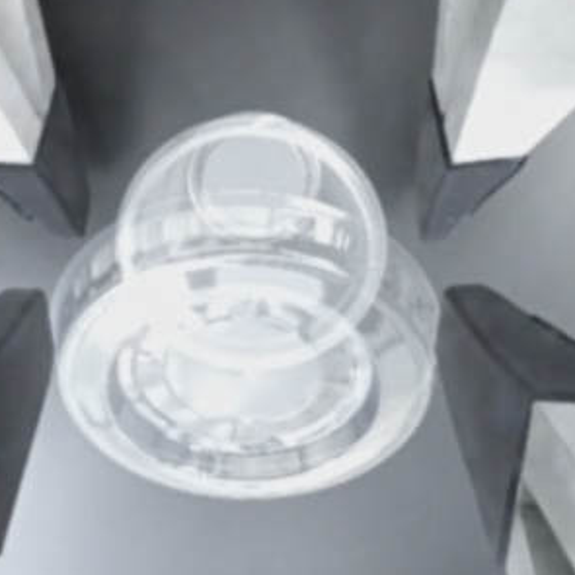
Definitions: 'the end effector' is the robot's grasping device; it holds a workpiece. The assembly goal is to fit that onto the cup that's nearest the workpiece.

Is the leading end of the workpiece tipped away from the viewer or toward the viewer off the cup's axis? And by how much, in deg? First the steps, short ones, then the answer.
If it were straight, the workpiece would be seen about 28° from end-on
It's seen about 49° from end-on
Its back end leans 49 - 28 = 21° away from the viewer, so its leading end points toward the viewer
=> toward, 21 degrees
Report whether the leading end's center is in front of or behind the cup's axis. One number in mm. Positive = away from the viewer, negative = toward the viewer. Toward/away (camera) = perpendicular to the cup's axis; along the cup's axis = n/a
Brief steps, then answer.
Leading end at [243, 341], cup at [250, 249]
Gap along the axis ≈ 41.0 mm
Pushed straight on, it lands at [250, 218]
Its miss has a component of 31.3 px toward the viewer
Scale that way ≈ 5.83 px/mm
Offset = 31.3 / 5.83 = 5.4 mm
=> -5.4
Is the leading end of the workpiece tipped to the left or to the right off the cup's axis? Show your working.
Leading end at [243, 341]
10 mm back along its center line: [242, 410]
If it were straight, that would be at [240, 384]
The difference has a component of 2.9 px to the right
At about 8.89 px/mm, that's 2.9 / 8.89 = 0.3 mm
Its back end leans asin(0.3 / 10) = 2° that way, so its leading end points to the left
=> left
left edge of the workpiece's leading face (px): [45, 333]
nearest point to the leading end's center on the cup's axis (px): [243, 381]
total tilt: 21 degrees
